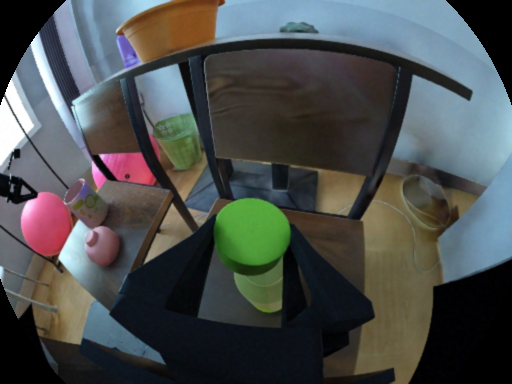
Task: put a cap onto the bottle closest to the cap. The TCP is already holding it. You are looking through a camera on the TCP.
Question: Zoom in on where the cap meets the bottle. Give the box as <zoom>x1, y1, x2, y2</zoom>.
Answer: <zoom>190, 190, 320, 320</zoom>
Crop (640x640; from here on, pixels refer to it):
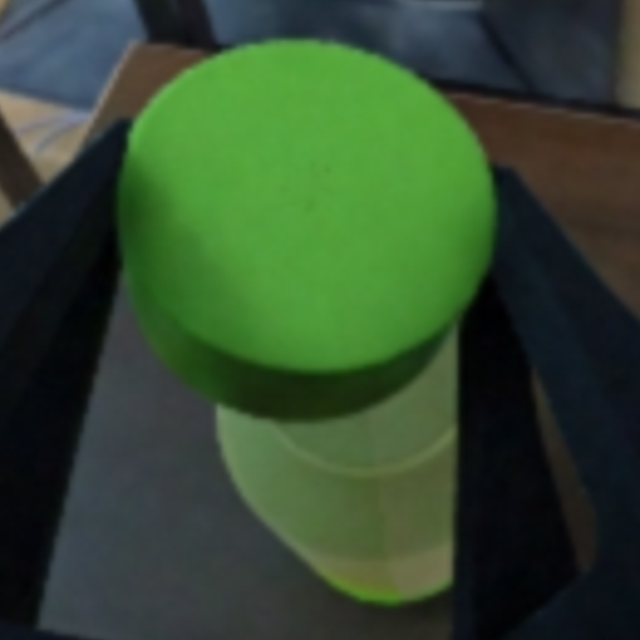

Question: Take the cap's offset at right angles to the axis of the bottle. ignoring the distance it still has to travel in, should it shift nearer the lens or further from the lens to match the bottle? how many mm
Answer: nearer the lens, 2.9 mm

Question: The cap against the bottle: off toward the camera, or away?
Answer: away

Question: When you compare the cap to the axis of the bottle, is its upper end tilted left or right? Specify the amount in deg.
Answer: 12° right

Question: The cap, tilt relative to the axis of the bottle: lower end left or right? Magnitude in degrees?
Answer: 12° left

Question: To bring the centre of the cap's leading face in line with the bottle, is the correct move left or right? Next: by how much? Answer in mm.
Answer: 7.2 mm right

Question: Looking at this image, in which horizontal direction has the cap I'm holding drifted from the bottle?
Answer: To the left.
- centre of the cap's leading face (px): [294, 263]
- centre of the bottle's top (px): [364, 355]
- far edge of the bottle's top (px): [338, 256]
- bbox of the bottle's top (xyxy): [251, 252, 480, 466]
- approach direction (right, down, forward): [0.10, 0.64, 0.77]
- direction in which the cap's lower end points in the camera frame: [-0.11, 0.66, 0.75]

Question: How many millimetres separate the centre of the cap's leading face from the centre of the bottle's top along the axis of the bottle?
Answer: Hard to tell at this size: roughly 30 to 48 mm. A closer look would help.
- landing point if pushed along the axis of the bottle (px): [322, 350]
